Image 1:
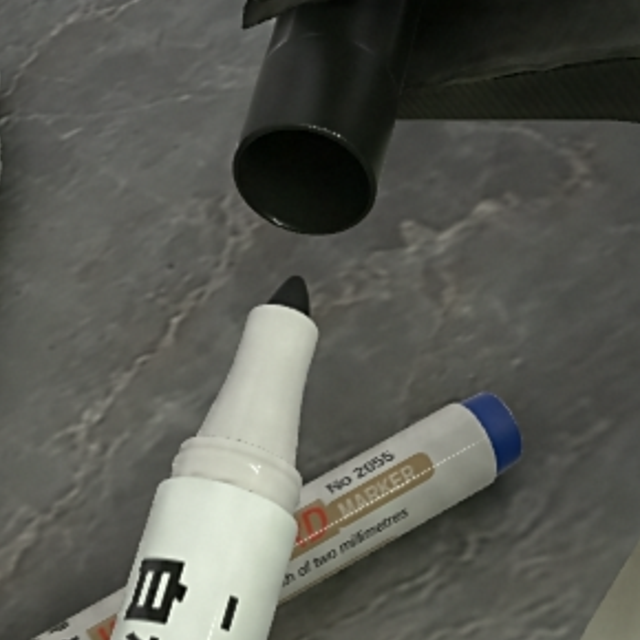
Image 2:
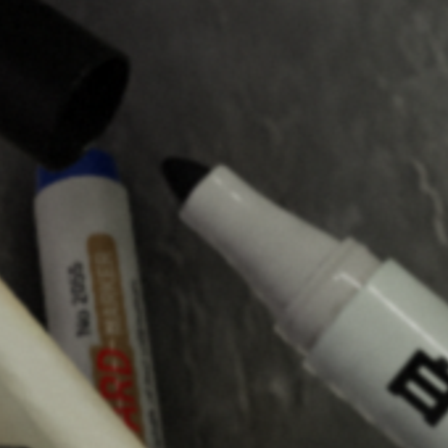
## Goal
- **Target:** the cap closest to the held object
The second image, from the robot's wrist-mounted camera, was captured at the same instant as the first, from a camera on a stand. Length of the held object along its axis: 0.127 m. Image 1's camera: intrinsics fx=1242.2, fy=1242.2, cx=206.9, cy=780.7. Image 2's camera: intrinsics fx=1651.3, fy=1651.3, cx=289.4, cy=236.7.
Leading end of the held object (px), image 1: (298, 276)
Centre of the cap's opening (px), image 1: (303, 183)
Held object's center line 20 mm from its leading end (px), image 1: (239, 471)
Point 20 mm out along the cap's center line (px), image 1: (254, 361)
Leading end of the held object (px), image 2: (163, 159)
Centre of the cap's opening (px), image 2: (88, 113)
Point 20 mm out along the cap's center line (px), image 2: (251, 219)
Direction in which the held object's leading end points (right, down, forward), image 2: [-0.77, -0.63, 0.11]
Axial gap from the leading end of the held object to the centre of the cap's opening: 8 mm
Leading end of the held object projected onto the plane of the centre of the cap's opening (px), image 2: (98, 117)
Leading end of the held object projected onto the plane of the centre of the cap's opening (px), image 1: (317, 205)

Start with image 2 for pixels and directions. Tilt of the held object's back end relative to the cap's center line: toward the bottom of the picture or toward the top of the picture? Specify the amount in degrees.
6° down

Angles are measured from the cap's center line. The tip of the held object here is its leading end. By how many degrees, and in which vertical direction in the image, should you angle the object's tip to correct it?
6° down

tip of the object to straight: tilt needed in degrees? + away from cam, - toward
+7°

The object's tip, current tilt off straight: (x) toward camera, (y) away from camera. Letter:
x

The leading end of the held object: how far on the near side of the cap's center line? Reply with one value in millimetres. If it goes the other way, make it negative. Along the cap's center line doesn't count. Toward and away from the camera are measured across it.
-3

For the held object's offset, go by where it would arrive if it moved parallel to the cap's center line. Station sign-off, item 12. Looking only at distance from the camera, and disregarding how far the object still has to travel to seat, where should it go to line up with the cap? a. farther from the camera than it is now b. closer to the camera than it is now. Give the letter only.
b

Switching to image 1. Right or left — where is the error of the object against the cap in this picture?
Right

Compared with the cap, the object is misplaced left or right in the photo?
Right
